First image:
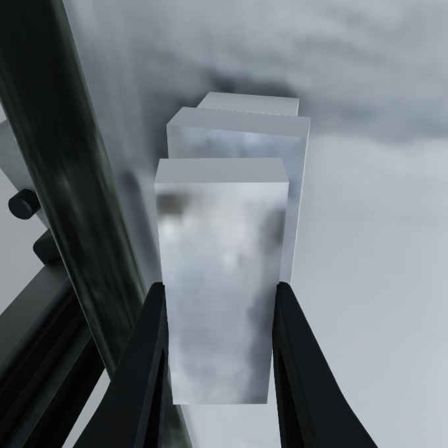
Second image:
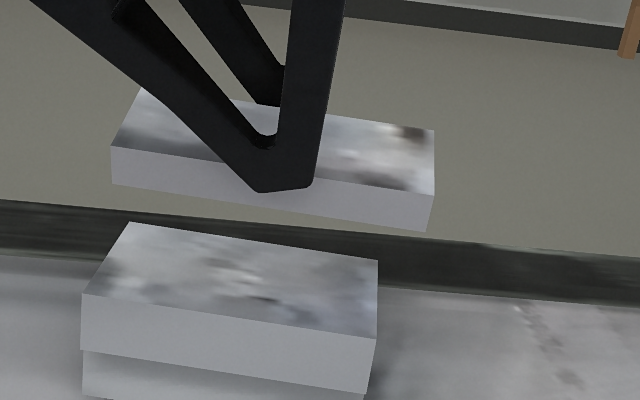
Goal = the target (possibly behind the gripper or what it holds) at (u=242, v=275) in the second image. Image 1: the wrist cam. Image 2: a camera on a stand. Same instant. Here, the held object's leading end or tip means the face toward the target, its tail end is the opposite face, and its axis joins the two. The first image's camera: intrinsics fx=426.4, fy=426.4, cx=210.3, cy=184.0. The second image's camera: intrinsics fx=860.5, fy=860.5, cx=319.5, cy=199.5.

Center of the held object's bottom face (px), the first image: [219, 282]
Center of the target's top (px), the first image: [232, 230]
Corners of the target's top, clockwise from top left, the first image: [165, 123], [308, 137], [287, 318], [176, 297]
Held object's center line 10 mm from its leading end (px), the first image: [220, 308]
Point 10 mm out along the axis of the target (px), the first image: [225, 247]
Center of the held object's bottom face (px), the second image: [276, 174]
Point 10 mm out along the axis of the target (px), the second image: [245, 243]
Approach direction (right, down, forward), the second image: [-0.14, 0.91, 0.39]
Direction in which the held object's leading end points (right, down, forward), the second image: [-0.11, 0.78, 0.61]
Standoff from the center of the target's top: 33.4 mm
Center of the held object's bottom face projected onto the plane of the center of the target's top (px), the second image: [262, 284]
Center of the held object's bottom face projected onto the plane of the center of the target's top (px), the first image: [242, 217]
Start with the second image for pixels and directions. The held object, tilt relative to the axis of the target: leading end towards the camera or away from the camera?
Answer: Away
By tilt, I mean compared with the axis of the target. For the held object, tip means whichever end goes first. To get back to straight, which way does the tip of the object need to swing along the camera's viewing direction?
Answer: Toward the camera
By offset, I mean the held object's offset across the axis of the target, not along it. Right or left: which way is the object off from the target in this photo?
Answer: It's off to the right.
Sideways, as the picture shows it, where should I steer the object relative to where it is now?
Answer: Further left
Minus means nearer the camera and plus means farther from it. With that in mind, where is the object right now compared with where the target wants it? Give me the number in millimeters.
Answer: -4.2 mm
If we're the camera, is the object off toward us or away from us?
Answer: toward us
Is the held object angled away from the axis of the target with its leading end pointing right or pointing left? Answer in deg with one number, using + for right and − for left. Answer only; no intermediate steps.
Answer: 1
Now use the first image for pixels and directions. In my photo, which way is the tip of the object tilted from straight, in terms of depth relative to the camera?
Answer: Away from the camera
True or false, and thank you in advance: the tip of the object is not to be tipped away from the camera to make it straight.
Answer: True
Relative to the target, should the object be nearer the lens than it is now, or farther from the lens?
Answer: Farther
